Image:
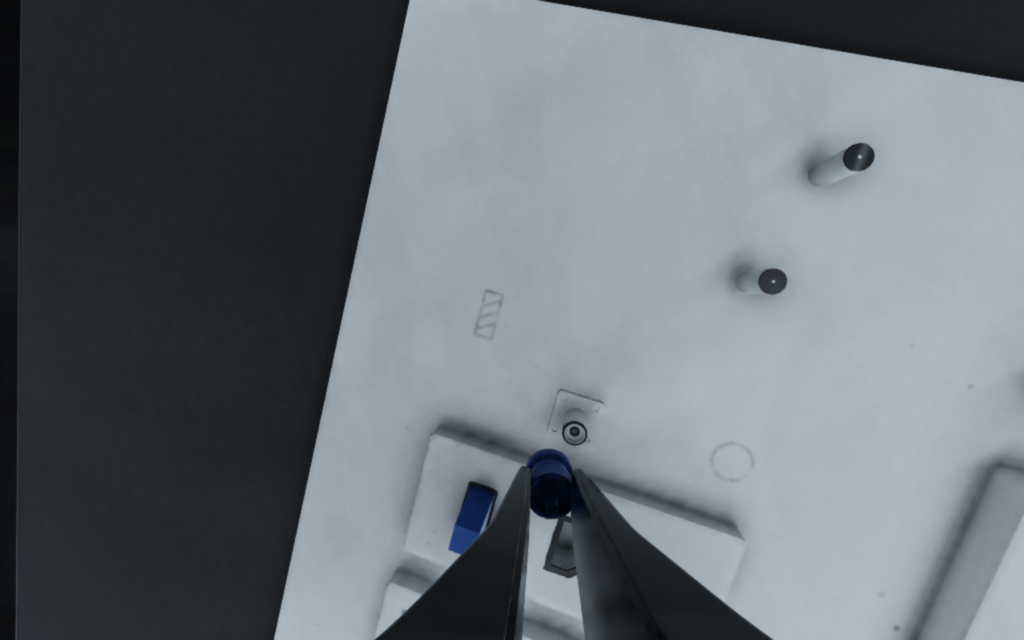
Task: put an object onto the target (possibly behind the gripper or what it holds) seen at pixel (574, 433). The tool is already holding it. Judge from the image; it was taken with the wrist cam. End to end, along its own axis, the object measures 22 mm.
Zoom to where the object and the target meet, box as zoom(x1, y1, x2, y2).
zoom(490, 420, 620, 550)
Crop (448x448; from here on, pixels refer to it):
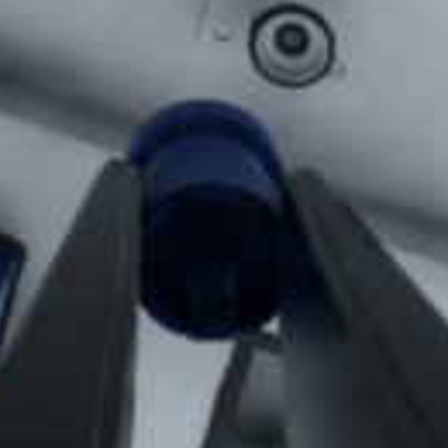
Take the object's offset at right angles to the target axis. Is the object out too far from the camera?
Yes
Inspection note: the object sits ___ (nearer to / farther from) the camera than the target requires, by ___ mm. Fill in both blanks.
Farther from, 7.2 mm
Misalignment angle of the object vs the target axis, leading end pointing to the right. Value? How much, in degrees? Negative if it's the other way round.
-7
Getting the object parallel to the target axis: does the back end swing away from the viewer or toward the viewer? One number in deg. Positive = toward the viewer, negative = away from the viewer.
0
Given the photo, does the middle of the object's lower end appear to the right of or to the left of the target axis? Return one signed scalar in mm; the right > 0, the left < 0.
-6.7
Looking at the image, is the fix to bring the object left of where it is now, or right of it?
The fix is to bring it right.
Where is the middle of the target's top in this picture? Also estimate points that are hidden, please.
(291, 47)
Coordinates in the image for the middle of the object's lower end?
(202, 174)
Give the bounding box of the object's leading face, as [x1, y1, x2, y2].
[122, 96, 284, 250]
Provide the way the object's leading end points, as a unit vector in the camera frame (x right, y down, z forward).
[0.05, -0.11, 0.99]
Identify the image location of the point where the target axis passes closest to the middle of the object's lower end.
(288, 108)
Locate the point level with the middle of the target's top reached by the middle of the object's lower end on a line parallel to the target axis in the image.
(214, 107)
